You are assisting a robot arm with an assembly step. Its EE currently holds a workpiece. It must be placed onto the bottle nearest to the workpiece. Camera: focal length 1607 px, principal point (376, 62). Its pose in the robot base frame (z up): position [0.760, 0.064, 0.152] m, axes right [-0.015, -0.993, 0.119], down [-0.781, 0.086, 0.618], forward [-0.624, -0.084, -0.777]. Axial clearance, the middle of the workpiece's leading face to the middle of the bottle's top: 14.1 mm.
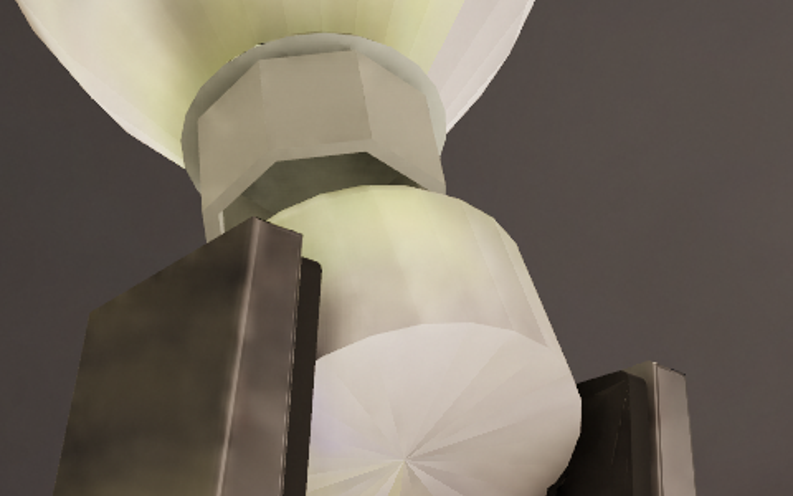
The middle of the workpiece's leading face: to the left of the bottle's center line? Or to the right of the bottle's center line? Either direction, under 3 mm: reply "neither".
neither
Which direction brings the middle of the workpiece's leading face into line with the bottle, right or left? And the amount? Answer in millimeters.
Left, 1.3 mm
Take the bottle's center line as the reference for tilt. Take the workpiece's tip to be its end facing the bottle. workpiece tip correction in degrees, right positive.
8
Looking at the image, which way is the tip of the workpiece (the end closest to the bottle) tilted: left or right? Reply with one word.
left
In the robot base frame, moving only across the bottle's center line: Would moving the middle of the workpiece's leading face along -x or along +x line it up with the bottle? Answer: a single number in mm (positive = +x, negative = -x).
-5.4
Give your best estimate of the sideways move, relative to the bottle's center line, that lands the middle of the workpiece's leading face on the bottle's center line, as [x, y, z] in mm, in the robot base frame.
[-5.4, 0.9, 0.0]
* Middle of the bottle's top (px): (325, 234)
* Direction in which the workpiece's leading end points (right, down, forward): [-0.25, -0.57, 0.78]
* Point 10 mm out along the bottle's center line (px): (336, 316)
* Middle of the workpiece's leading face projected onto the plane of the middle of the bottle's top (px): (334, 190)
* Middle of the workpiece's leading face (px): (351, 307)
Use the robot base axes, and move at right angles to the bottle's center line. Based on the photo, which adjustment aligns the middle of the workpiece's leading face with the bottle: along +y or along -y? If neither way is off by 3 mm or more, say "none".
none
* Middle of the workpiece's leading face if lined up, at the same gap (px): (341, 352)
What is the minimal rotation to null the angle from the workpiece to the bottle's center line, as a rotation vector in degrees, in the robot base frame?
[-8, -2, 0]
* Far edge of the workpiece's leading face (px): (366, 418)
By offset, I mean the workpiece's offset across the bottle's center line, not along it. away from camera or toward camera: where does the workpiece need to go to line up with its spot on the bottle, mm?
away from camera, 5.3 mm
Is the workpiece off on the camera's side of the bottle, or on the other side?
the camera's side
